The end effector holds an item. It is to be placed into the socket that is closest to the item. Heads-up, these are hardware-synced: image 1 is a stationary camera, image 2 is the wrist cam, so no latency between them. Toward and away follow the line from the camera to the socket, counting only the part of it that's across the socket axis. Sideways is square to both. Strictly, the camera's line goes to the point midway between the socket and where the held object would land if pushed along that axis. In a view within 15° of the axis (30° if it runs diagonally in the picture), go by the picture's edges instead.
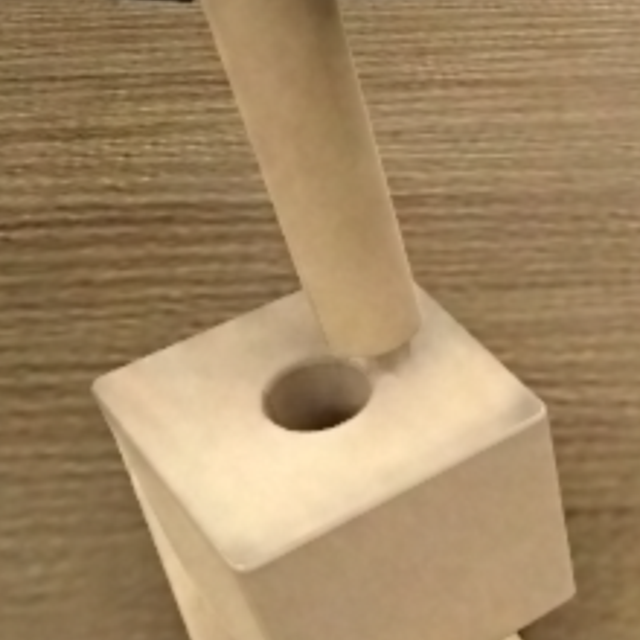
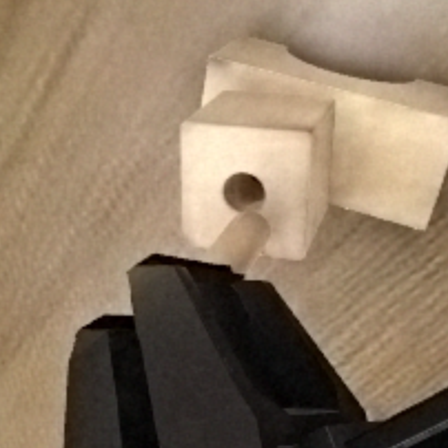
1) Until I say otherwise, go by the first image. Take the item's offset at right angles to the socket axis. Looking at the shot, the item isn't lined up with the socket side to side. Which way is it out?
Right
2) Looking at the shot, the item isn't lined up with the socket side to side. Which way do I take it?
Left
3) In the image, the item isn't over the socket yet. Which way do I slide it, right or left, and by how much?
Left, 6 mm
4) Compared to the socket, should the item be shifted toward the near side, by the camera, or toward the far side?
Toward the near side, 4 mm.
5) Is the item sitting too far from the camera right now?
Yes
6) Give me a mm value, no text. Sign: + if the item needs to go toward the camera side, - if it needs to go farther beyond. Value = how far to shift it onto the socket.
4
